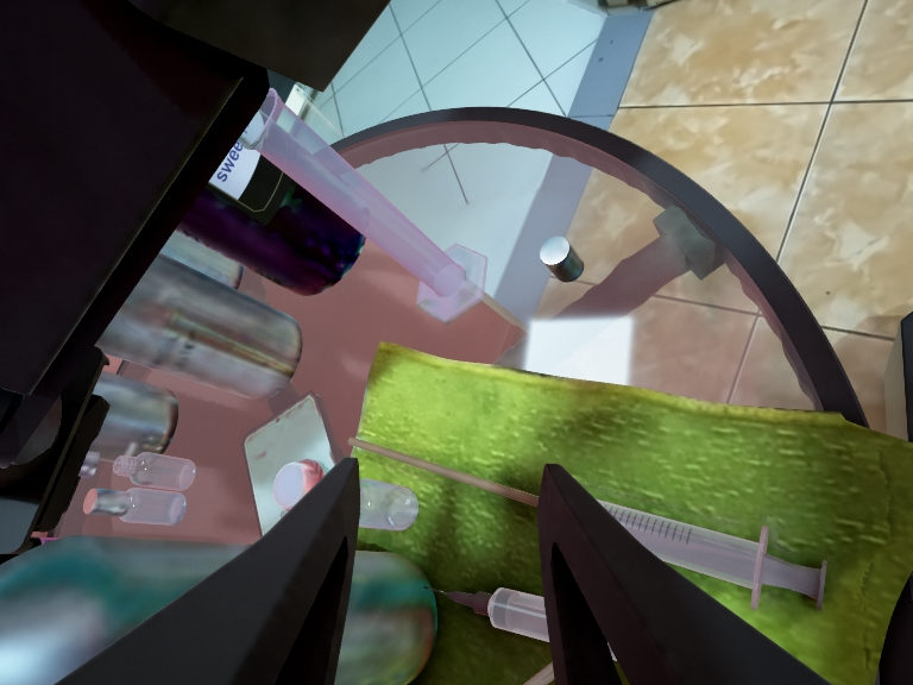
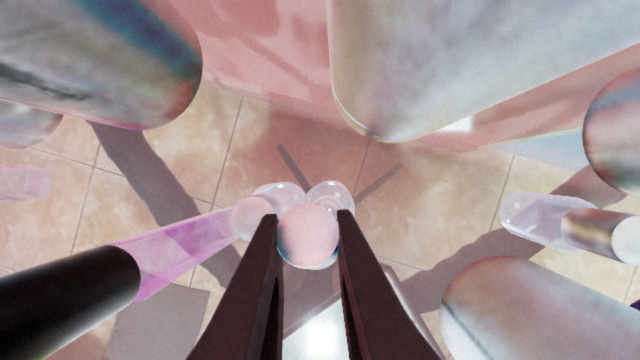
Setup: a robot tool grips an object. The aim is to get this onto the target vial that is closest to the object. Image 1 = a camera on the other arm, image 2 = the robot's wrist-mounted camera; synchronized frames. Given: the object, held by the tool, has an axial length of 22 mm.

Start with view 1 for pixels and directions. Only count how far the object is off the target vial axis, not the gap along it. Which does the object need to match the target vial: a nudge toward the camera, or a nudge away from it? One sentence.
It needs a nudge away from the camera.
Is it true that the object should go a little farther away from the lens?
Yes
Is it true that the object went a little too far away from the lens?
No
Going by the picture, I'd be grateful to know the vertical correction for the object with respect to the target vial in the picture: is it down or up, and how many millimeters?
Up, 2.8 mm
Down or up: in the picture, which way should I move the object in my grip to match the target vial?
up
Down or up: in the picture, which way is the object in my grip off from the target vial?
down
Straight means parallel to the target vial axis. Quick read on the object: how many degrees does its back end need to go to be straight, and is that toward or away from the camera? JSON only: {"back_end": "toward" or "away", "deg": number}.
{"back_end": "toward", "deg": 20}
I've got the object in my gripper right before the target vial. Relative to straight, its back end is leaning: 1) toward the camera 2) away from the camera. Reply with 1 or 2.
2
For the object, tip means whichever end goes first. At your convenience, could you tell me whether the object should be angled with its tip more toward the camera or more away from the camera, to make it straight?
Away
